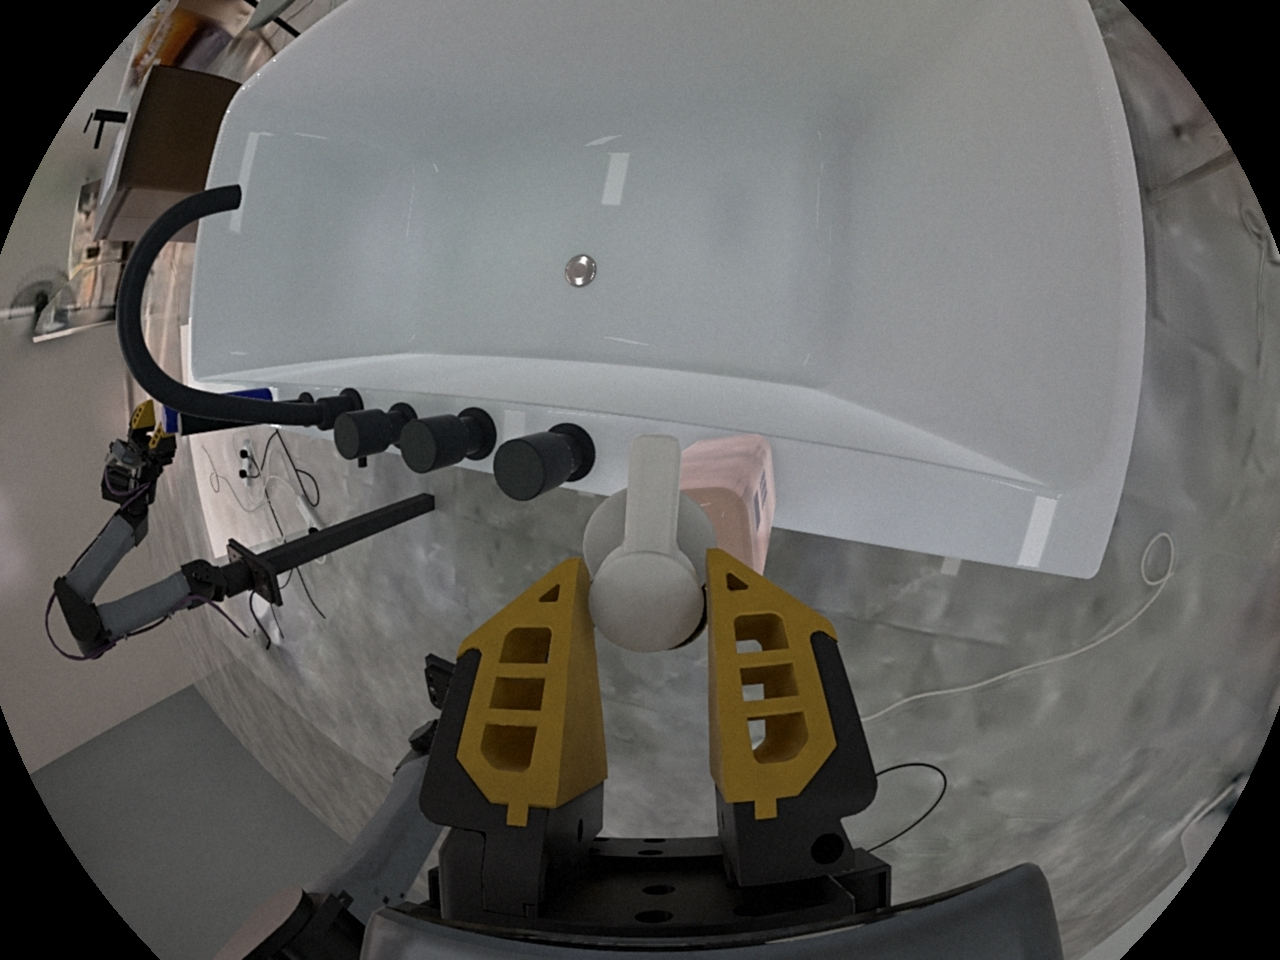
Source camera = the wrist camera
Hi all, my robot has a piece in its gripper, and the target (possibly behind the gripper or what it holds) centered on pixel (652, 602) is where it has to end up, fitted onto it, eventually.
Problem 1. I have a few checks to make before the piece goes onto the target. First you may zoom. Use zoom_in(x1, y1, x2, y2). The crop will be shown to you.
zoom_in(440, 420, 830, 810)
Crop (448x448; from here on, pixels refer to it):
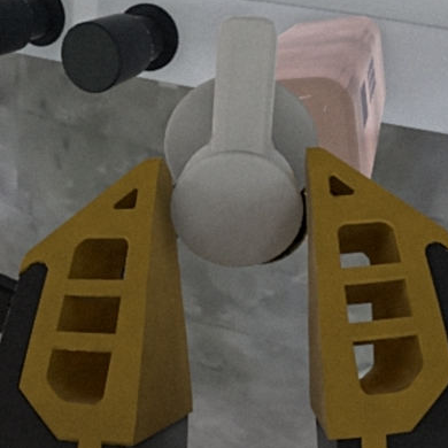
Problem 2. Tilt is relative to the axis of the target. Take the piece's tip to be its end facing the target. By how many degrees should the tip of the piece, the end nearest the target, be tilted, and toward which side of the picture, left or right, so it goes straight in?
16° to the right
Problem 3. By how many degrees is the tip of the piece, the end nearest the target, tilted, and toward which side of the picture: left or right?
16° to the left
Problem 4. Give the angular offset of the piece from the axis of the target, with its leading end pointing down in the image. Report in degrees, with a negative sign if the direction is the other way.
0
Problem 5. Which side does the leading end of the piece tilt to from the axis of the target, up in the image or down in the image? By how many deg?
0°
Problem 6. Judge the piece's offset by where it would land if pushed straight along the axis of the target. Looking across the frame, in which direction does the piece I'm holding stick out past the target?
To the right.
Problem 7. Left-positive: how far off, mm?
-1.3 mm
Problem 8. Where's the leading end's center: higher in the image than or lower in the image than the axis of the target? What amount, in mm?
Higher, 23.4 mm
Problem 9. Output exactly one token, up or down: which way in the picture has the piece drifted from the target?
up
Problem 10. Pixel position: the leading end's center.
(241, 147)
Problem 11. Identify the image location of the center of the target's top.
(244, 209)
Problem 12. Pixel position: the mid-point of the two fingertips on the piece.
(234, 157)
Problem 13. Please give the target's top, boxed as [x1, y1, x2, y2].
[181, 146, 311, 265]
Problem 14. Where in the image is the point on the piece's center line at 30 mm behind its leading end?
(237, 196)
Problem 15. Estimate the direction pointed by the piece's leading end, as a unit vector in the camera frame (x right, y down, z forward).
[0.05, -0.23, 0.97]
